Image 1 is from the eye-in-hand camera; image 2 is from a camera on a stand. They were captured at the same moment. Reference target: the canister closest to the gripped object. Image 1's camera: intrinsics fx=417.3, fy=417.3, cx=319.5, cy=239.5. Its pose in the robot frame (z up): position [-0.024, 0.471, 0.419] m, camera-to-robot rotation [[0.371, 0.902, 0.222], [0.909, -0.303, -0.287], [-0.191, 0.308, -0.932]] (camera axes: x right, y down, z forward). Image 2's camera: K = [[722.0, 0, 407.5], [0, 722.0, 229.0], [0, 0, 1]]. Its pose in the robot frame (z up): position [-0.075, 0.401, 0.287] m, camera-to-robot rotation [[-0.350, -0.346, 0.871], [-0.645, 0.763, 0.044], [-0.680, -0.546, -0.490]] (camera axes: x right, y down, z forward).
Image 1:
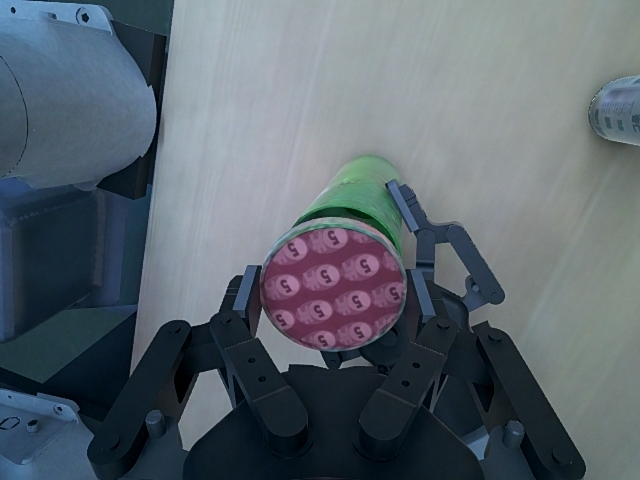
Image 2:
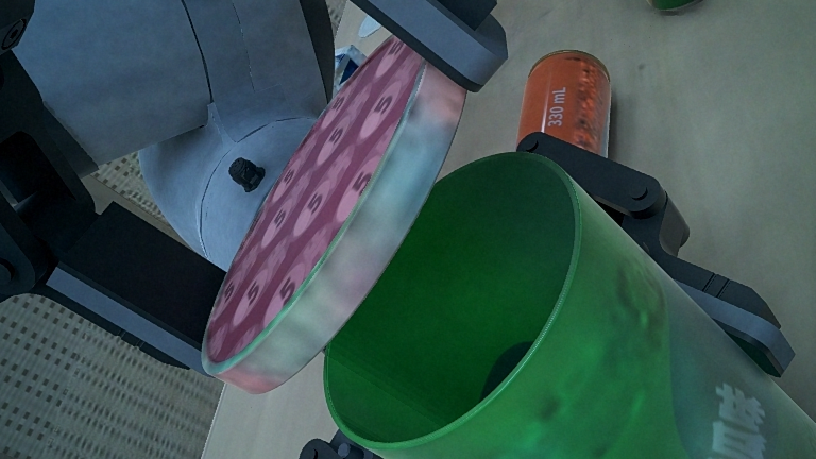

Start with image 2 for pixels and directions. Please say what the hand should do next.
Swing the gripped object's tail end 6° up in the image and 10° towards the camera, pivoting on its leading end. Move the gripped object 0.8 mm towards the camera. Then slide it straight on.
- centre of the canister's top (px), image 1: (340, 263)
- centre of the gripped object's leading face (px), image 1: (332, 283)
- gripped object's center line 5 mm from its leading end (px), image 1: (332, 289)
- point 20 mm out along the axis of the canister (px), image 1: (334, 278)
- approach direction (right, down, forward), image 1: [0.19, -0.31, 0.93]
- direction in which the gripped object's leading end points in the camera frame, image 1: [0.02, -0.41, 0.91]
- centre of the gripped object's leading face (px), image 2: (344, 212)
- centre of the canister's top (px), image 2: (435, 285)
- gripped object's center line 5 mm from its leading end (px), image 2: (320, 198)
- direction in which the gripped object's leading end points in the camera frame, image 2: [0.80, 0.50, 0.33]
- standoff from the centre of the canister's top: 24.9 mm
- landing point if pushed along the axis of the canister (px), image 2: (435, 283)
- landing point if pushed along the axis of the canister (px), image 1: (340, 265)
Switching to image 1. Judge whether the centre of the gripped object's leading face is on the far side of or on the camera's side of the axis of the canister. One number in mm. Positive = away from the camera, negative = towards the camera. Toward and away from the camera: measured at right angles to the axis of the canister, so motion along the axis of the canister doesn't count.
0.8
